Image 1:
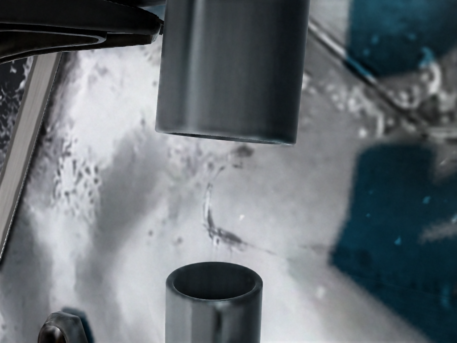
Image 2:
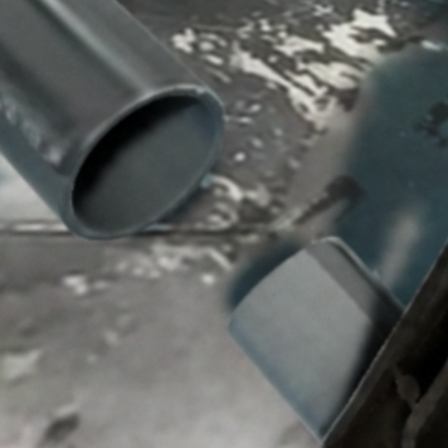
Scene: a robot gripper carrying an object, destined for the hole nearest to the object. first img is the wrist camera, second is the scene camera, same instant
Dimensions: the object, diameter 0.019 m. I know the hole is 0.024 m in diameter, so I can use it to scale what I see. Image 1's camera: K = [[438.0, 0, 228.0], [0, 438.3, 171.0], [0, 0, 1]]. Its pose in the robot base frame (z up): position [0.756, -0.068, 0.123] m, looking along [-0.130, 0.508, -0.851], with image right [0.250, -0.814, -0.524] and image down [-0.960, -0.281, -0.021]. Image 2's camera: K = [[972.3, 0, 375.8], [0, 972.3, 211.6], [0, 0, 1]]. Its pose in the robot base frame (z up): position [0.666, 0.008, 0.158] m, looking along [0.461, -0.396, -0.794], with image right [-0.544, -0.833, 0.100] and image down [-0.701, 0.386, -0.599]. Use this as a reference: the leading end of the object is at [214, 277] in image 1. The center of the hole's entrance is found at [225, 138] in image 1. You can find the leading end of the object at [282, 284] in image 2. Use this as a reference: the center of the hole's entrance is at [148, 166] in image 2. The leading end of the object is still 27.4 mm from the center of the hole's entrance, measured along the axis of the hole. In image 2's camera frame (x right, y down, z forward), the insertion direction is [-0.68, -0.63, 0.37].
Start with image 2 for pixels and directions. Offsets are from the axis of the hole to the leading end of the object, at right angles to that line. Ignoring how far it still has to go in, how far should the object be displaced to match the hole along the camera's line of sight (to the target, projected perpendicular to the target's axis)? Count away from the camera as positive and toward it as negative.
+1 mm
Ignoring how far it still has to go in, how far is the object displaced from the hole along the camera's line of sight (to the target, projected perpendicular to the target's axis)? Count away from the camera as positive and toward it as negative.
-1 mm
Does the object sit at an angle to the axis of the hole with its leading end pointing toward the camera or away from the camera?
toward
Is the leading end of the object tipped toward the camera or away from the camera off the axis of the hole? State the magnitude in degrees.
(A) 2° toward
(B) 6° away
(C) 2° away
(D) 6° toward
D
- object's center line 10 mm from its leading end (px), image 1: [213, 325]
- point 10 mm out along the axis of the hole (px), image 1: [220, 188]
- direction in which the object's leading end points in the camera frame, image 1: [0.03, -0.99, -0.15]
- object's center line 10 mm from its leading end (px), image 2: [333, 340]
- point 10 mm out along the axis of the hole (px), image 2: [192, 211]
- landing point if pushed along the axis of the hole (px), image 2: [156, 155]
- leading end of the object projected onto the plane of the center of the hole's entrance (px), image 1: [228, 138]
